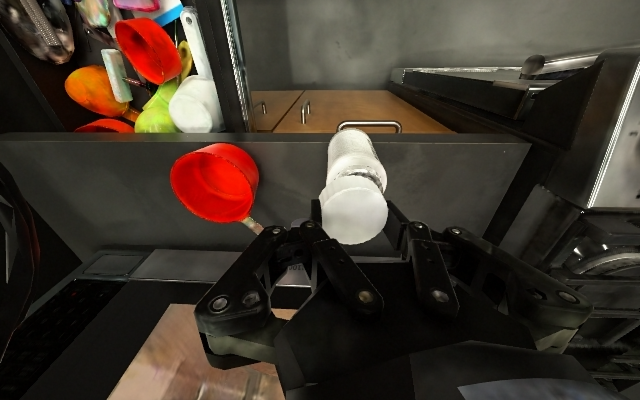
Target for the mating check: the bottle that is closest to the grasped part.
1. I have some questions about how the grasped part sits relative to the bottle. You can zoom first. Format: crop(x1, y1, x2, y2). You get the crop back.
crop(280, 140, 400, 260)
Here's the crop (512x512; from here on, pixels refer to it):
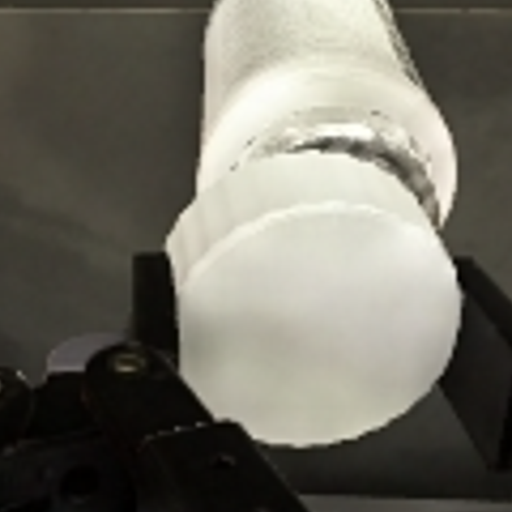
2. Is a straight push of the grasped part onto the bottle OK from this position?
No. Swing the grasped part's tail end 6° left, pivoting on its leading end. Move the grasped part 8 mm right and 3 mm to the near side. Then push it straight on.
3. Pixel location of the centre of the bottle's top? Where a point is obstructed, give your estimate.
[332, 224]
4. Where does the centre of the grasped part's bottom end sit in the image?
[296, 276]
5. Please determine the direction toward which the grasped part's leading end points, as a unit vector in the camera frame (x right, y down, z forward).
[-0.05, -0.51, 0.86]
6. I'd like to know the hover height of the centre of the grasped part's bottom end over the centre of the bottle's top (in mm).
12 mm
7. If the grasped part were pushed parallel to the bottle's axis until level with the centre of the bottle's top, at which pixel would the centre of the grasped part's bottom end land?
[292, 242]
